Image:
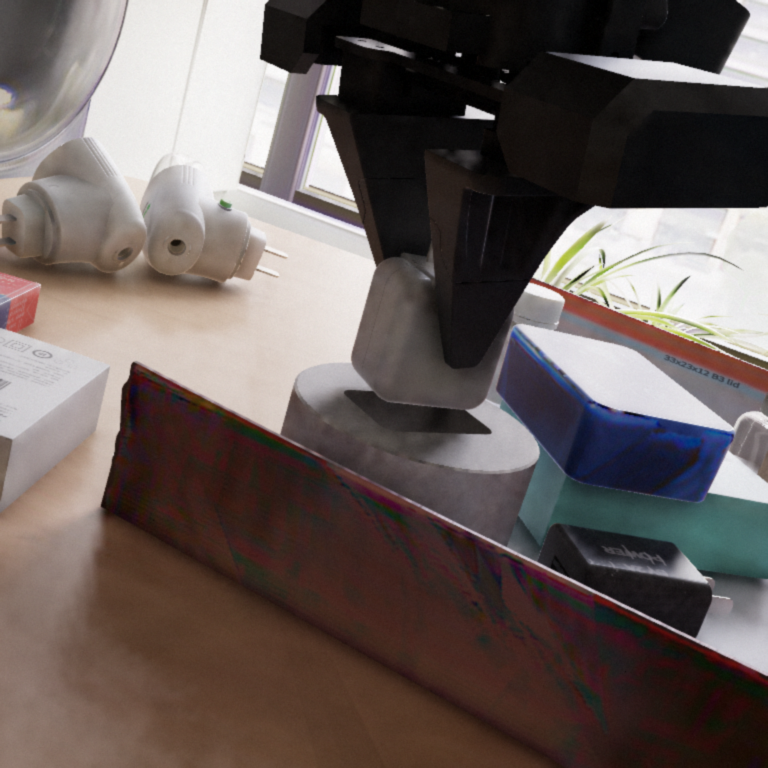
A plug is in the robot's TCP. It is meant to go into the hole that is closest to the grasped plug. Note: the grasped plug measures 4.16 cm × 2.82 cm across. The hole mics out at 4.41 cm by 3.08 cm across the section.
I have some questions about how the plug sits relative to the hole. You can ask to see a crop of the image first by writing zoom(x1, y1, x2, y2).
zoom(260, 230, 590, 560)
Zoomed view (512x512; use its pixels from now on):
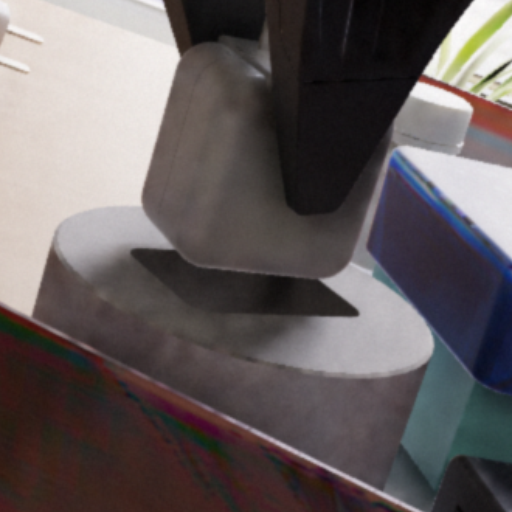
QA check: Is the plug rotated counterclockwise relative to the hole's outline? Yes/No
No
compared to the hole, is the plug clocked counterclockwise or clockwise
clockwise
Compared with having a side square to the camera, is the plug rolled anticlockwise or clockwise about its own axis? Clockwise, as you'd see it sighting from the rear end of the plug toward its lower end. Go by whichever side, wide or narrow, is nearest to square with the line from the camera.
Anticlockwise
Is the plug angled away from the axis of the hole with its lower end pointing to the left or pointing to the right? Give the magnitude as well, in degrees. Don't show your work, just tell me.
0°
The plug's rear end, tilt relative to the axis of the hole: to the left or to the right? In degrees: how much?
0°
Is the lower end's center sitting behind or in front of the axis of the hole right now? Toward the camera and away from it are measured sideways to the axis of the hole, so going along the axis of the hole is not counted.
Behind
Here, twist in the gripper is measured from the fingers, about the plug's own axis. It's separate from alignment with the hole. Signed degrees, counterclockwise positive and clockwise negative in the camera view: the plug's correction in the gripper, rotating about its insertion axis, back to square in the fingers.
8°
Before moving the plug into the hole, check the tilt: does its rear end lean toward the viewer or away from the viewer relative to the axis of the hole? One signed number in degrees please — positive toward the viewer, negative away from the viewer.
1
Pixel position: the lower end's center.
[238, 252]
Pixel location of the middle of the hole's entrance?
[245, 282]
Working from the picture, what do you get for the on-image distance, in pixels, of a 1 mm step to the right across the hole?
4.8
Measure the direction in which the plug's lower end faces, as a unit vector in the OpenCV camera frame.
[-0.27, 0.91, 0.32]
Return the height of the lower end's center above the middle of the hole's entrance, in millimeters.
3.4
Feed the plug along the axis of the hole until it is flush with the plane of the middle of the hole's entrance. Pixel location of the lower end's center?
[234, 266]
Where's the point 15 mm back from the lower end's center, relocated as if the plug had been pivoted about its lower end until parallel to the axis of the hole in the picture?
[258, 187]
